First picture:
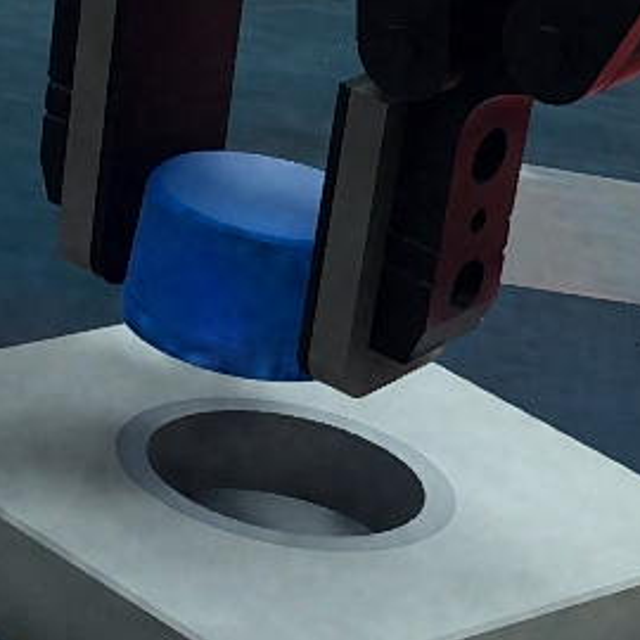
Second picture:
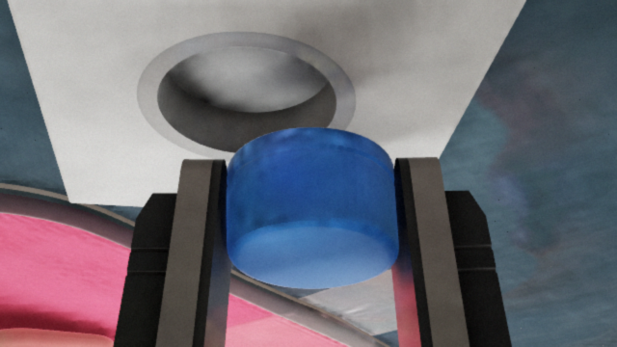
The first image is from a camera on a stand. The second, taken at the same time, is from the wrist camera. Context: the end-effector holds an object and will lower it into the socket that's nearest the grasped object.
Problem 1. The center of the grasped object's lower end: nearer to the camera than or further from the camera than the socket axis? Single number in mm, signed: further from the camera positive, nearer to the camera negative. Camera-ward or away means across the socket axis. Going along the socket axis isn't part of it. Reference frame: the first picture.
8.9

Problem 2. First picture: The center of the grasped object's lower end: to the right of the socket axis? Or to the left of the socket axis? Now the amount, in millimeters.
left, 7.8 mm

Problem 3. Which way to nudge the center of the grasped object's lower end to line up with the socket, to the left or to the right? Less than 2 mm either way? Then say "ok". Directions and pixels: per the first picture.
right

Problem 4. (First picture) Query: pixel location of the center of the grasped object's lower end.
[244, 332]

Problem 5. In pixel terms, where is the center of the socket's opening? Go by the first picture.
[285, 471]

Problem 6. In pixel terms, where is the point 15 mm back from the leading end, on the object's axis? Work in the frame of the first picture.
[268, 213]

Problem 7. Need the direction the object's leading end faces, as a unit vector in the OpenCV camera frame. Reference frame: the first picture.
[-0.18, 0.91, 0.37]

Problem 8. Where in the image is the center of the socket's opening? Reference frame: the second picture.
[248, 105]

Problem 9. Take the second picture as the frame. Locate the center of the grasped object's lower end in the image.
[310, 171]

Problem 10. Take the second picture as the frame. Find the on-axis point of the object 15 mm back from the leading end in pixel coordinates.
[311, 248]

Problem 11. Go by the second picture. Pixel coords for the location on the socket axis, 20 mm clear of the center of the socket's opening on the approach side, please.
[244, 200]

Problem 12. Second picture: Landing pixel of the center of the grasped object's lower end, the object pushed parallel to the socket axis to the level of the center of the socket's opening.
[309, 115]

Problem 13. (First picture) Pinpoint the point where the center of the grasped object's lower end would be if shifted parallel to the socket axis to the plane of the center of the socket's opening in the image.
[226, 428]

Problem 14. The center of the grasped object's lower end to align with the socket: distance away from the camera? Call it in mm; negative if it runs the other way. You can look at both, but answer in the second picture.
-2.7

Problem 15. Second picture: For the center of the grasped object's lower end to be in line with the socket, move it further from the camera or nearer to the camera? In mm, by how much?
nearer, 2.7 mm
